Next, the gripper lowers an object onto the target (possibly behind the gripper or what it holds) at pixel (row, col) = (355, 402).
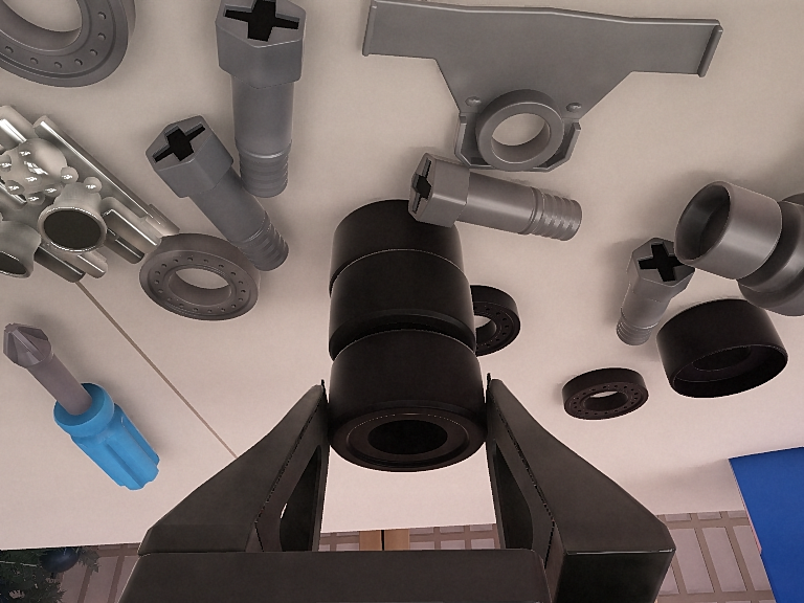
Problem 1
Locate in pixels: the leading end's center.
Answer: [405, 371]
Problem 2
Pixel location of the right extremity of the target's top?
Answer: [475, 353]
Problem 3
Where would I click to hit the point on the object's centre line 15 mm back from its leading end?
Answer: [406, 416]
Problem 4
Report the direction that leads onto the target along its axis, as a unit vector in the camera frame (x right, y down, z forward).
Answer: [-0.02, -0.80, 0.60]
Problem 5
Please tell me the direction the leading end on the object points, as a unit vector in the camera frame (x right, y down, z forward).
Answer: [-0.02, -0.78, 0.62]
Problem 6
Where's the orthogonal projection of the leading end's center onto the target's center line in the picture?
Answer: [402, 365]
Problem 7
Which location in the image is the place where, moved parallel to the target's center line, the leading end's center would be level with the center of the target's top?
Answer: [405, 361]
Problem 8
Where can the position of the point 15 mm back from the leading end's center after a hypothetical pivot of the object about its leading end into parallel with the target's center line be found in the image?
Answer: [406, 416]
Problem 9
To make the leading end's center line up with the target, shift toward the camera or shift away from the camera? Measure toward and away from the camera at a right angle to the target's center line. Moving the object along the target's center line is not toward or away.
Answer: toward
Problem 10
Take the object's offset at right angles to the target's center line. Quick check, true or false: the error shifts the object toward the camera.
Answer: False
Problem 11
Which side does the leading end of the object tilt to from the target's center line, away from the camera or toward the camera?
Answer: away
